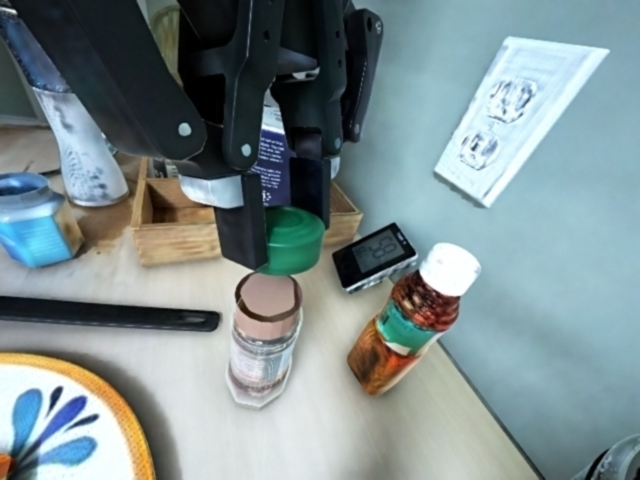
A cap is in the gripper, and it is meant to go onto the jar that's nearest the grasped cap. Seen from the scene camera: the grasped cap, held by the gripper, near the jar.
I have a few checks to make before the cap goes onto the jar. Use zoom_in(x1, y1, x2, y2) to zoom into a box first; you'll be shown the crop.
zoom_in(190, 190, 380, 380)
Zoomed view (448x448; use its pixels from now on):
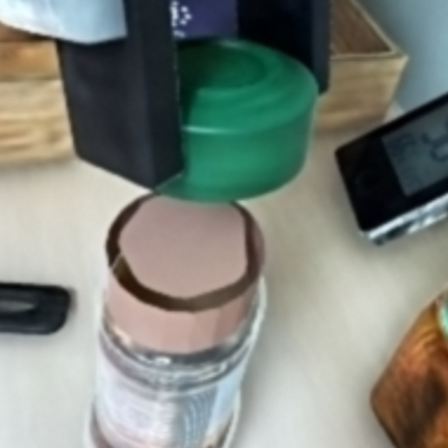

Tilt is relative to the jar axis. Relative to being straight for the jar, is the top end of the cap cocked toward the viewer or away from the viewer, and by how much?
Away from the viewer, 10°

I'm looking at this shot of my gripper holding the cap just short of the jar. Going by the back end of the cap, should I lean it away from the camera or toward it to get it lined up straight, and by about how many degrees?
Toward the camera, 10°

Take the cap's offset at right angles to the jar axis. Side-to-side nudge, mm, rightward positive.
-3 mm

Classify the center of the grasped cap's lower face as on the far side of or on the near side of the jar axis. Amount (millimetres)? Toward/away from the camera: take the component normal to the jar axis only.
Far side, 7 mm

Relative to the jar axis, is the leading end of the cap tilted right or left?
Right

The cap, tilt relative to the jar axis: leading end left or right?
Right
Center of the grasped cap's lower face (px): x=213, y=145
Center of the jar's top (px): x=187, y=239
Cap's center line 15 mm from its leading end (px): x=215, y=81
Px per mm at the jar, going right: 4.5
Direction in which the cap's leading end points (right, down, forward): [-0.10, 0.87, 0.48]
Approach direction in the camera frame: [-0.21, 0.76, 0.61]
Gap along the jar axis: 23 mm
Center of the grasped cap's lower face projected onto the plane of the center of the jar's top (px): x=201, y=217
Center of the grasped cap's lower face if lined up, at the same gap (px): x=197, y=166
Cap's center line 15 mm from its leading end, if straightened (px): x=222, y=88
